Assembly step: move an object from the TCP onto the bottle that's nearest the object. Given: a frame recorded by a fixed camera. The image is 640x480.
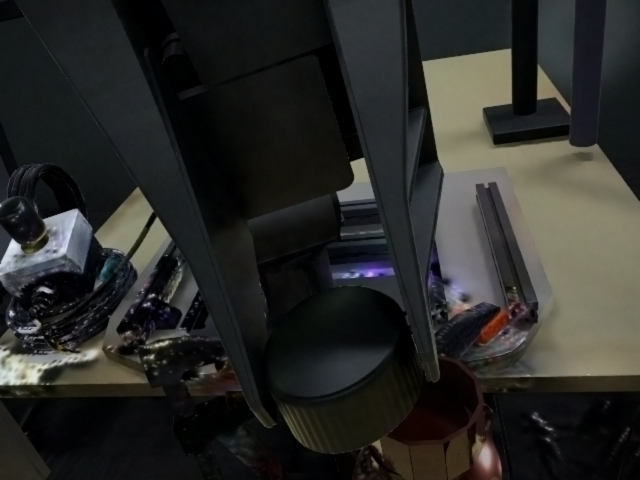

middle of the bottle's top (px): (421, 394)

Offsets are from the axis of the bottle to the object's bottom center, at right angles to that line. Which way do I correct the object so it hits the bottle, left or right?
right

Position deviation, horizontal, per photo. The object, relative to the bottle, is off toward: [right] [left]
Left
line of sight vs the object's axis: 41 degrees
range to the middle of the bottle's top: 15.8 cm

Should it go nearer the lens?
No

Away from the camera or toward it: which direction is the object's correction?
Away from the camera.
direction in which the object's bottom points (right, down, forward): [0.31, 0.79, 0.54]
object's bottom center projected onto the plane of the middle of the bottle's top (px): (361, 420)
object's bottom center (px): (355, 390)

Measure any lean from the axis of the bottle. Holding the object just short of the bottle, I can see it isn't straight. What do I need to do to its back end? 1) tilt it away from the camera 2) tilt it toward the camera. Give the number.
1
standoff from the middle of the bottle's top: 11.5 mm

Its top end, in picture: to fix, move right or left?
right

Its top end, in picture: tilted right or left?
left
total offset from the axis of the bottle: 18.5 mm
